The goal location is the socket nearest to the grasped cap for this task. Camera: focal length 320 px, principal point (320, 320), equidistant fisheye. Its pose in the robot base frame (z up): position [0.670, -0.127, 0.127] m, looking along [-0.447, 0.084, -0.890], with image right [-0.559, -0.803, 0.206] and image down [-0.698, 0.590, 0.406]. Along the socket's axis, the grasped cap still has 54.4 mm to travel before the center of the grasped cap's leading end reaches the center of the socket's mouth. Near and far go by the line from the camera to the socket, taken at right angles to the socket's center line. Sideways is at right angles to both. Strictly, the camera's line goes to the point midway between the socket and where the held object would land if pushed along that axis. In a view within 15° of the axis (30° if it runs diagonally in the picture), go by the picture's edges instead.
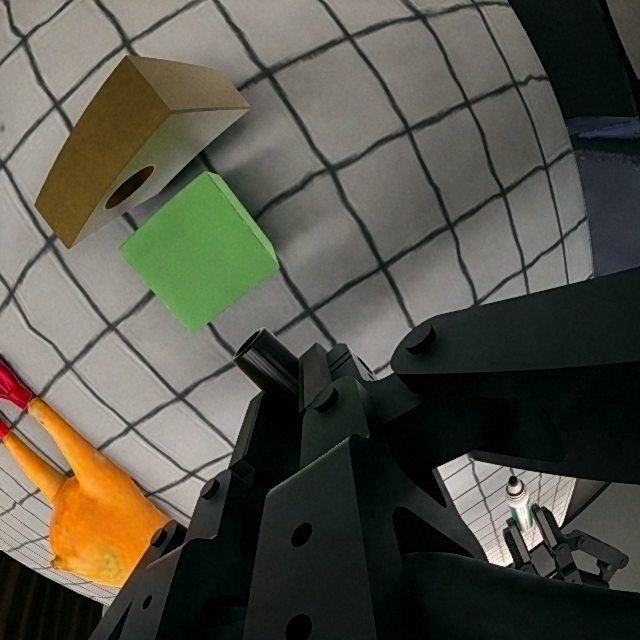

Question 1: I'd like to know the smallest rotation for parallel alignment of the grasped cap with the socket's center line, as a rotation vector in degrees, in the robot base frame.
[0, -13, -6]
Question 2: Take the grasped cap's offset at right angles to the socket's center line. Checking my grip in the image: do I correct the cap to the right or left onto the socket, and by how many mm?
Right, 3.8 mm
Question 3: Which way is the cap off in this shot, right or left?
It's off to the left.
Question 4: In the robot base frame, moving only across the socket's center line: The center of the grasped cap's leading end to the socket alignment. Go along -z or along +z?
-z
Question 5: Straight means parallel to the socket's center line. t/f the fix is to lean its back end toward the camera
false
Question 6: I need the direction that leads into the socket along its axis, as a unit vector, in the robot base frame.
[1.00, 0.00, 0.00]
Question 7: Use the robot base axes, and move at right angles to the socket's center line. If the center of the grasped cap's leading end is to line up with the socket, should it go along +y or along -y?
-y
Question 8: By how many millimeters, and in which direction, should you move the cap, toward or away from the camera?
4.6 mm away from the camera
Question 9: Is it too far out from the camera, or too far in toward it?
Too far in toward the camera, 4.6 mm.
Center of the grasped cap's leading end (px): (247, 343)
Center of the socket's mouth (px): (129, 187)
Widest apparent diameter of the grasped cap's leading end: 48 px
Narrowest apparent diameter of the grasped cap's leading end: 6 px
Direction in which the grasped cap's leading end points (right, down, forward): [-0.67, -0.70, -0.23]
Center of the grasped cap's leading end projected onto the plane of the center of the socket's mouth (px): (116, 194)
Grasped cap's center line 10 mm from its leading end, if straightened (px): (269, 365)
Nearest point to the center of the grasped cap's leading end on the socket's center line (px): (253, 330)
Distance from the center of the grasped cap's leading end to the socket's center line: 6.0 mm
